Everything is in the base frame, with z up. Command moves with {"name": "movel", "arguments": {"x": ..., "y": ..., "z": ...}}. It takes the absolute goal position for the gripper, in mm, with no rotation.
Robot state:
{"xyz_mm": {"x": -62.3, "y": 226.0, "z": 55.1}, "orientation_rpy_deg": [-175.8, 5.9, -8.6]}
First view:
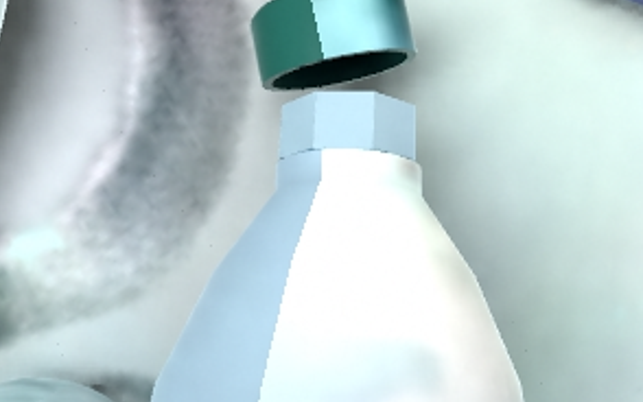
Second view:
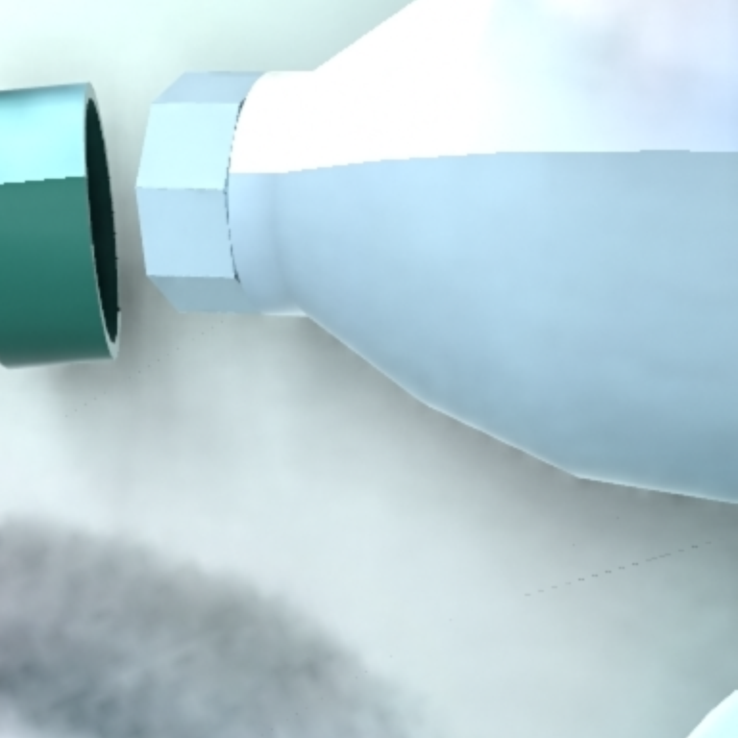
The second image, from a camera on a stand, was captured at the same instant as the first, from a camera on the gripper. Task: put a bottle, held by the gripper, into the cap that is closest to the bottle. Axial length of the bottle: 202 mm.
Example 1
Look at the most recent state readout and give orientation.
[-175.8, 5.9, -8.6]
